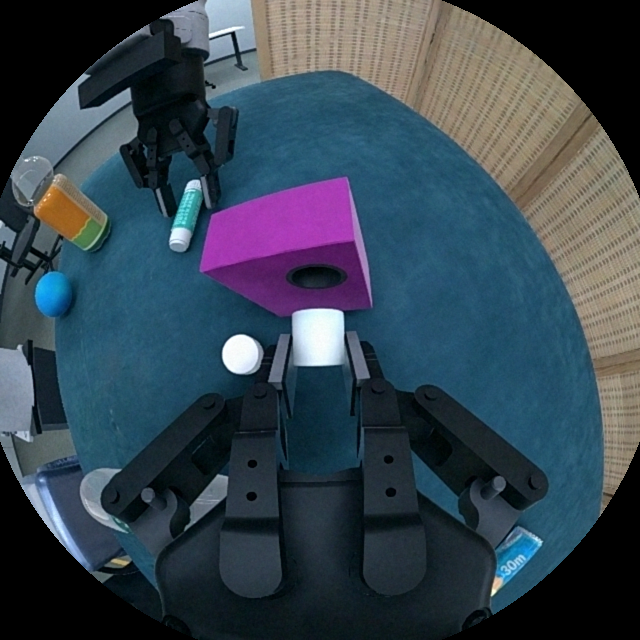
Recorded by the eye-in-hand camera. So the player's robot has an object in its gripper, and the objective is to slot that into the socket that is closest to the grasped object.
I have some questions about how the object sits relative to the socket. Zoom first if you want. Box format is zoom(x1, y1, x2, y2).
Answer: zoom(240, 230, 400, 390)
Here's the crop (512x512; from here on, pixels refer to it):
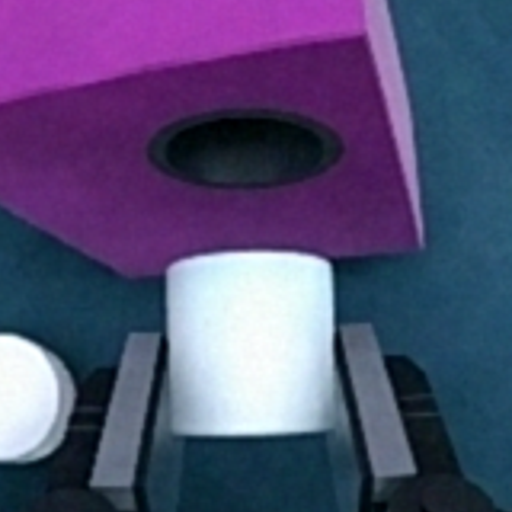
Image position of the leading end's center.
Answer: (249, 269)
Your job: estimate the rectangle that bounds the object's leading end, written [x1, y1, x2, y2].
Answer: [167, 251, 330, 283]
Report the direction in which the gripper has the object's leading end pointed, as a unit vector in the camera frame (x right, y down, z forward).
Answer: [-0.03, -0.99, 0.17]
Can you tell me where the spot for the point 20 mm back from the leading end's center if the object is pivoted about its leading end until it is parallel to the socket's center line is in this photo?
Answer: (251, 399)
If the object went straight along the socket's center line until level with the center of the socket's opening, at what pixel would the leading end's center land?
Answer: (246, 157)
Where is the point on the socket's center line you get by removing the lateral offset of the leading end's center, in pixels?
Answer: (247, 266)
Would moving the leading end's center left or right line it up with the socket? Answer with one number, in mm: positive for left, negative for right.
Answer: 0.3
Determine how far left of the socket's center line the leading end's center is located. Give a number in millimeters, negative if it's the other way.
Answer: -0.3
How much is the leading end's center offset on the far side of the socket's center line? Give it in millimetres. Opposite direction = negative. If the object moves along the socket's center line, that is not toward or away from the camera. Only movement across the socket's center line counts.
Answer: 1.6
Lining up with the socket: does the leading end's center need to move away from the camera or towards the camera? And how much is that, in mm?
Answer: towards, 1.6 mm
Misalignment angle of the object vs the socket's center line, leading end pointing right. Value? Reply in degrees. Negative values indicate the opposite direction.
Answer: 0
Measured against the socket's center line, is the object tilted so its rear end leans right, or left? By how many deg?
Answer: 0°
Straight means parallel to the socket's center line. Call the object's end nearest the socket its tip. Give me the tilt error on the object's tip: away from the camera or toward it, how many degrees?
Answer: Toward the camera, 4°
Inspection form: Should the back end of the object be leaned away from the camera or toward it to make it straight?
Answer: The back end should be leaned 4° toward the camera.
